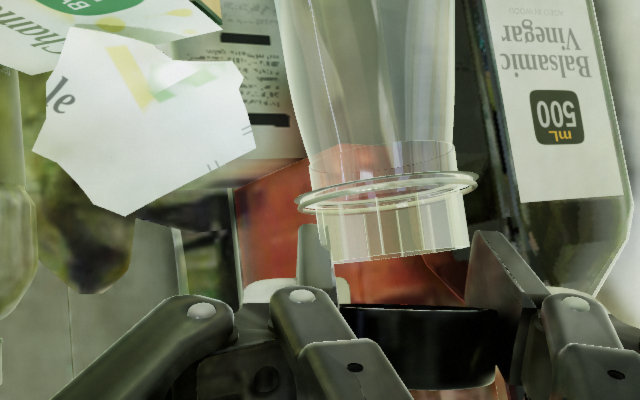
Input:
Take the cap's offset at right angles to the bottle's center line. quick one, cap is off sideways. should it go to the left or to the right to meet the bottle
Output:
to the left
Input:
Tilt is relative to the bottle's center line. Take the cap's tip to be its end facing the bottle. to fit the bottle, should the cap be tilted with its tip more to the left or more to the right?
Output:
left
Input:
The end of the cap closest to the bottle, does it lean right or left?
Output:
It leans right.
